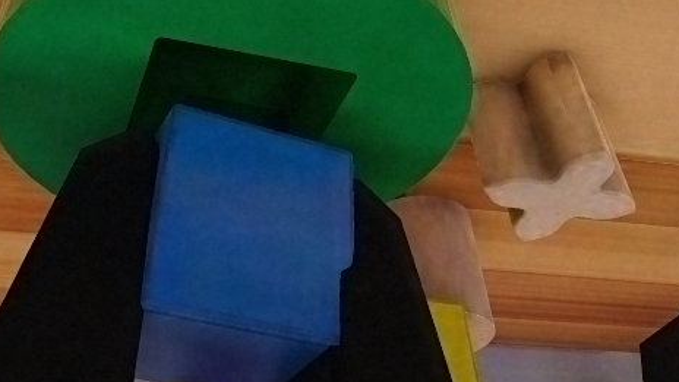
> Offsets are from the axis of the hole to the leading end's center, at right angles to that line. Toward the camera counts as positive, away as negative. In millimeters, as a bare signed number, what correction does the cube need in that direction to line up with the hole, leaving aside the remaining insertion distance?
4.8
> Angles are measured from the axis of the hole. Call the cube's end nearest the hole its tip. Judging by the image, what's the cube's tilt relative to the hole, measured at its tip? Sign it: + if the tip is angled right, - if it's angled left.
5°
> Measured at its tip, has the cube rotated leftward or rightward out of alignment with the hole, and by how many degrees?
Rightward, 5°
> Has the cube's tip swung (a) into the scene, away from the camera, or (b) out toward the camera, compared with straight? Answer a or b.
b
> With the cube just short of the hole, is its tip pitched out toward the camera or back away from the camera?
Out toward the camera
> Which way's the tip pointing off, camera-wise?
Toward the camera.
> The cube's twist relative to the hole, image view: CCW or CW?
CW
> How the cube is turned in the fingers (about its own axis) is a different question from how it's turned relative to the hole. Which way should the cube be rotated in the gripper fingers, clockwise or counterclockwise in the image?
Counterclockwise
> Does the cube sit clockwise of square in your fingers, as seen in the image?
Yes
